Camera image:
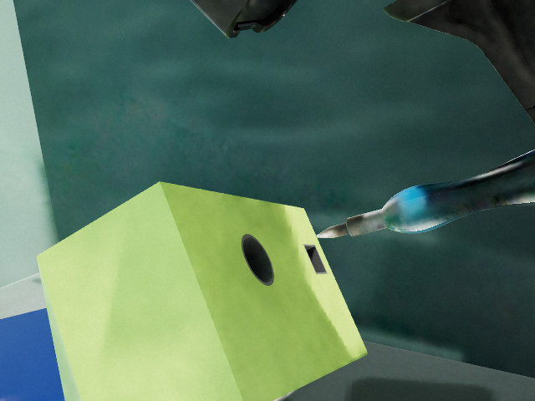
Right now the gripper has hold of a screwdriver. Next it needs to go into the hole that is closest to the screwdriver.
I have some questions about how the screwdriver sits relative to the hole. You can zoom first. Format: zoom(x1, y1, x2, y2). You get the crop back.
zoom(190, 90, 480, 380)
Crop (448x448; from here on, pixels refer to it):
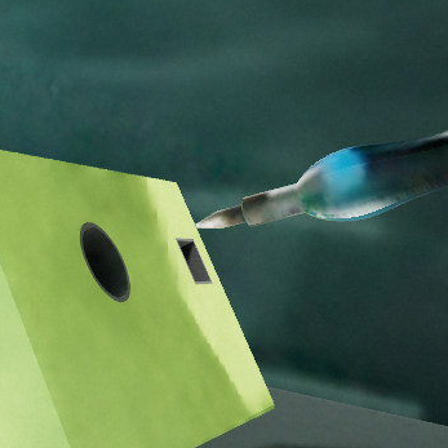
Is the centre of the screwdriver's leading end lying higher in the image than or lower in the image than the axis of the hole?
Lower
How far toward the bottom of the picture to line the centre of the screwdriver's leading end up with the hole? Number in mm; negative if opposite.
-2
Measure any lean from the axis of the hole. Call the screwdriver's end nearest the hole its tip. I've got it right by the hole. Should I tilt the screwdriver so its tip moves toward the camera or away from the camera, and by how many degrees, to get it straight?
Tip toward the camera, 2°
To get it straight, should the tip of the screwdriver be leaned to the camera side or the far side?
Lean it 2° to the camera side.
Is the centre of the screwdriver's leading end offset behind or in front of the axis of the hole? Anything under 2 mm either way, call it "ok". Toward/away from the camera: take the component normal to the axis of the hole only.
ok
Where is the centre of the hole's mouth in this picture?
x=105, y=261
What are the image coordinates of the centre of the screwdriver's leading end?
x=196, y=225
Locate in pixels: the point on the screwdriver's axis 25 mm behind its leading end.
x=310, y=195
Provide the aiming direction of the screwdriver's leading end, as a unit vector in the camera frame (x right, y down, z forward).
[-0.89, 0.26, 0.38]
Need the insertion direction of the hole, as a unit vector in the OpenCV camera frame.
[-0.82, 0.45, 0.35]
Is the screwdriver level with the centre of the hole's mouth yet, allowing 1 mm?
No
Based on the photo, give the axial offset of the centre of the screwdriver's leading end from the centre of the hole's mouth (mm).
22
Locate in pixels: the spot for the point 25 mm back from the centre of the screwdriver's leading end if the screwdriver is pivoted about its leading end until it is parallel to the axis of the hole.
x=301, y=172
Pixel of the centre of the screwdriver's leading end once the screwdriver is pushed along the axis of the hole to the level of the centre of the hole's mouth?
x=110, y=269
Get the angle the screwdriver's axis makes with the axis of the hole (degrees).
12
